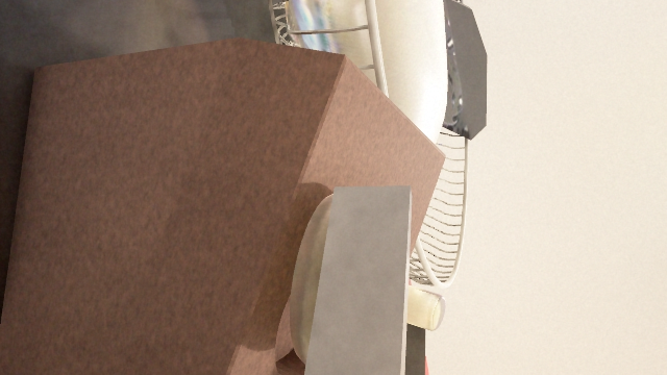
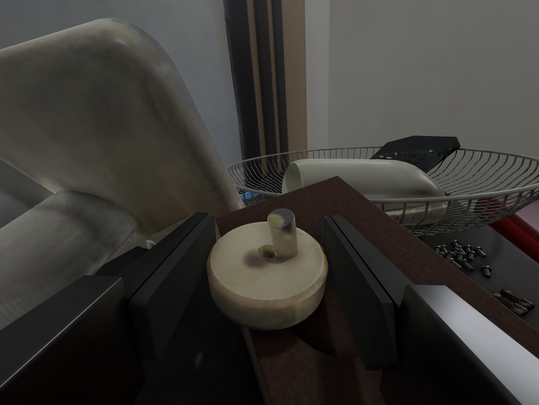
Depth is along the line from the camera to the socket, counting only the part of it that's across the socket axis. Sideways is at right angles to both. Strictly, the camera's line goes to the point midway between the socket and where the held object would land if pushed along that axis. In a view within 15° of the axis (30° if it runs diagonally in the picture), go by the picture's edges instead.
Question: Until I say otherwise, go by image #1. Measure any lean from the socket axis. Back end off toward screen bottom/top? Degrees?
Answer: Toward screen top, 12.4°
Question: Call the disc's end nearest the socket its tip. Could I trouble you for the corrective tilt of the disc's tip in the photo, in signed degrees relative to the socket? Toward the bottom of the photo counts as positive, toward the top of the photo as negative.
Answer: -12.4°
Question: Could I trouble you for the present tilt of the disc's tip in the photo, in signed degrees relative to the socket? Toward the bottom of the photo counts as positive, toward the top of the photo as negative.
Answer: +12.4°
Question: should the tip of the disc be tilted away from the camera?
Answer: yes
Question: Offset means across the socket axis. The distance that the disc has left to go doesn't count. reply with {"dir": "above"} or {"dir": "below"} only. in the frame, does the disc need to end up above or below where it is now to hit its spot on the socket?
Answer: {"dir": "below"}
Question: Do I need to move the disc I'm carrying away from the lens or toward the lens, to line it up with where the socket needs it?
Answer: I need to move it away from the lens.
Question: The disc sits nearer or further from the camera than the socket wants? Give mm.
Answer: Nearer, 22.7 mm.
